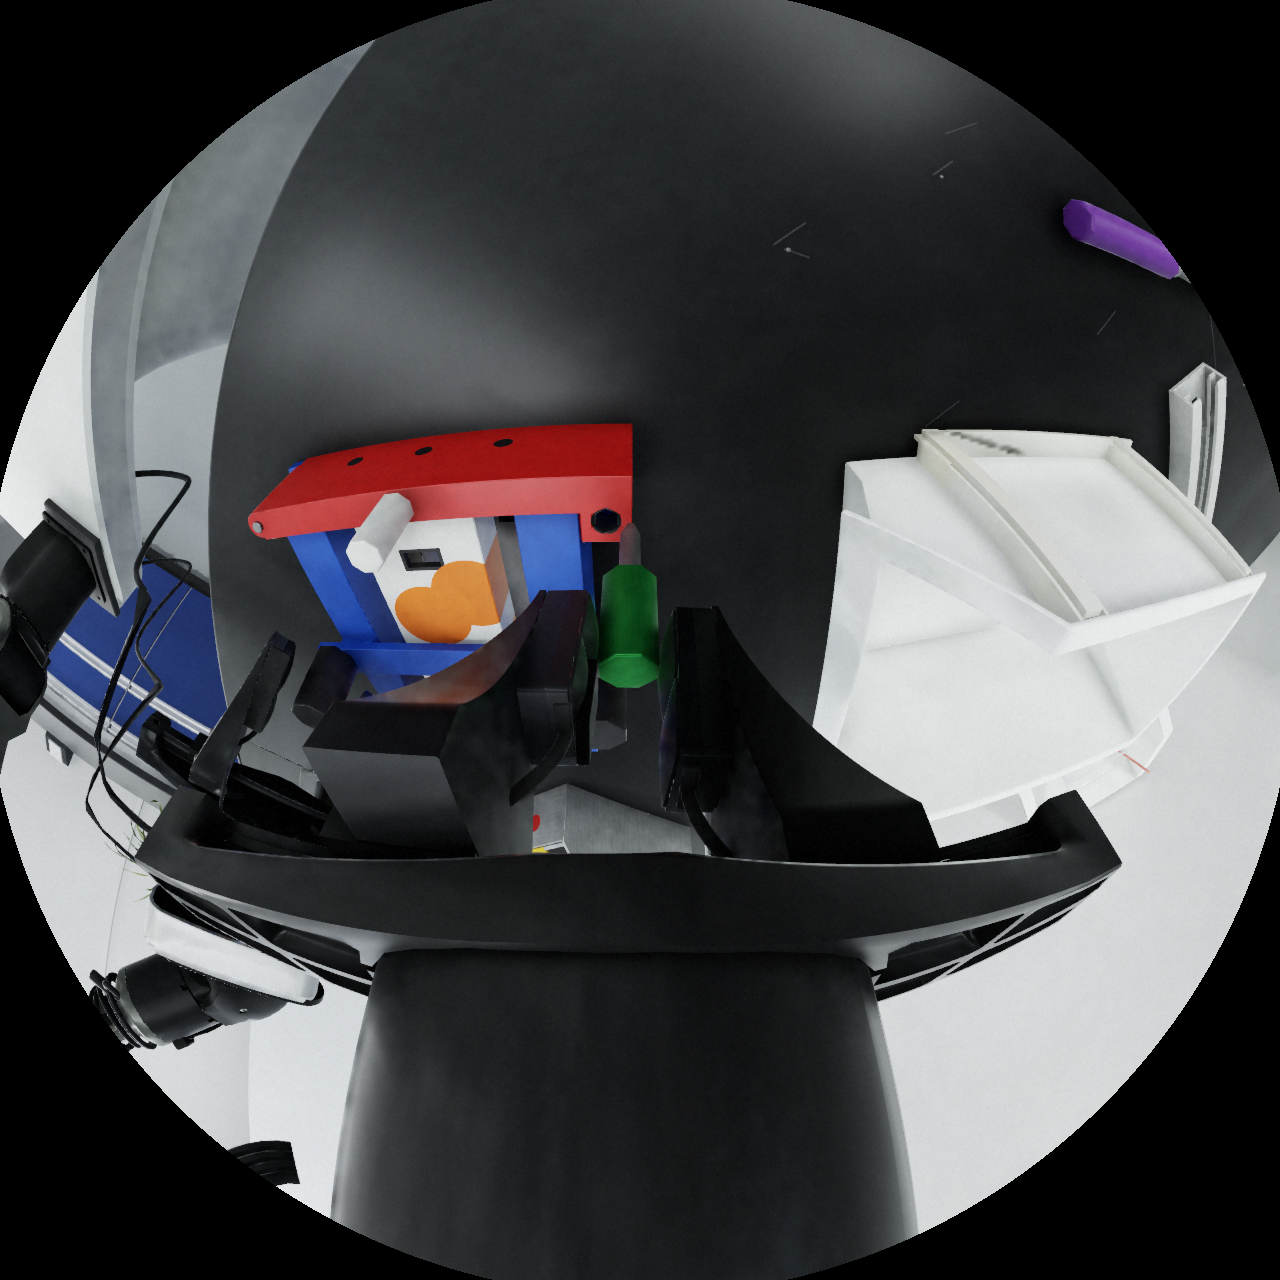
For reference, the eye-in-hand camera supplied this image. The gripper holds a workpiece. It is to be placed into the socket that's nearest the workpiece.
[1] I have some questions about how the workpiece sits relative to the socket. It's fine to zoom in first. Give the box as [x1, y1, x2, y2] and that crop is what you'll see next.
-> [590, 460, 720, 590]
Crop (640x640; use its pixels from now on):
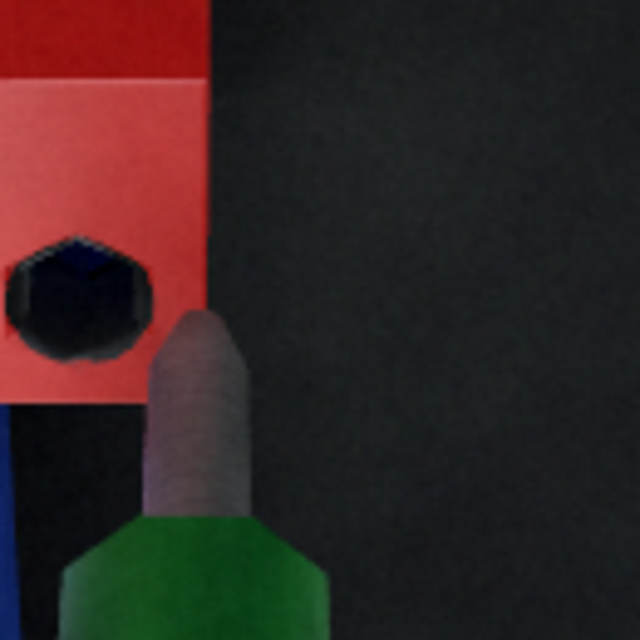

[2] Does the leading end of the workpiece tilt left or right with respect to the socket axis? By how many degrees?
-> 0 degrees

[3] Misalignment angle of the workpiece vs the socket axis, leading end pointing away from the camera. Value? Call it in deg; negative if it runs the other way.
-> -4

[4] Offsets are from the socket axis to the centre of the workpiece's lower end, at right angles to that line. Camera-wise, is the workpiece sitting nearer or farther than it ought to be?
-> nearer

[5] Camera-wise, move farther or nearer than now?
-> Farther

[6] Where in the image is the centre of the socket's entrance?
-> (78, 305)

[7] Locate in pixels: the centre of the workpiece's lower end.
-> (199, 324)

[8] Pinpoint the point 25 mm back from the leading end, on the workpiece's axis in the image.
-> (194, 612)

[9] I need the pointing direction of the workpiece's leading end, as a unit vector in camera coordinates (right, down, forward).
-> [0.00, -0.80, 0.60]

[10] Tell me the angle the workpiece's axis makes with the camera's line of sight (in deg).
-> 38 degrees

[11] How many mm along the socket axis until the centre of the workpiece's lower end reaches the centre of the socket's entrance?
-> 3 mm

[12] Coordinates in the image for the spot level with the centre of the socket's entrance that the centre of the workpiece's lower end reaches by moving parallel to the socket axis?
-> (199, 301)

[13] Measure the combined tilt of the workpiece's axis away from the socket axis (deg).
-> 4 degrees
